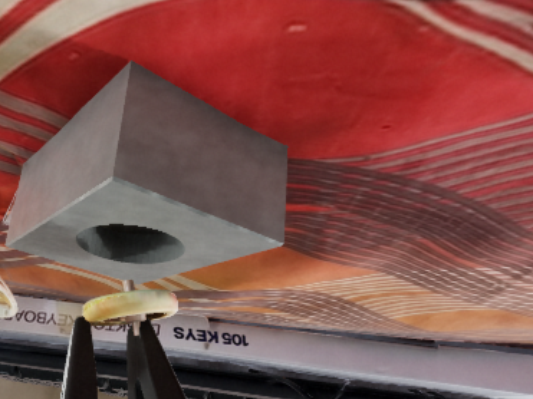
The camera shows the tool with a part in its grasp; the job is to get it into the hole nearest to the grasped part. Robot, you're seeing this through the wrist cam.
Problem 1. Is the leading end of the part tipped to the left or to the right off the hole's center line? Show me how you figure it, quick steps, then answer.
Leading end at (128, 280)
10 mm back along its center line: (132, 319)
If it were straight, that would be at (122, 319)
The difference has a component of 10.0 px to the right
At about 3.96 px/mm, that's 10.0 / 3.96 = 2.5 mm
Its tail end leans asin(2.5 / 10) = 14° that way, so its leading end points to the left
Answer: Left
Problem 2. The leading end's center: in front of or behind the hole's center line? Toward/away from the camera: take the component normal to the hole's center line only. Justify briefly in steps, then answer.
Leading end at (128, 280), hole at (129, 246)
Gap along the axis ≈ 6.5 mm
Pushed straight in, it lands at (131, 256)
Its miss has a component of 10.4 px away from the viewer
Scale that way ≈ 1.2 px/mm
Offset = 10.4 / 1.2 = 8.7 mm
Answer: Behind
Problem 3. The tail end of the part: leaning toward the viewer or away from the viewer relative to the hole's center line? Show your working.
If it were straight, the part would be seen about 75° from end-on
It's seen about 80° from end-on
Its tail end leans 80 - 75 = 5° away from the viewer, so its leading end points toward the viewer
Answer: Away
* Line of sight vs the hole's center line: 72 degrees
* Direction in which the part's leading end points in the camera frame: [-0.12, -0.96, 0.24]
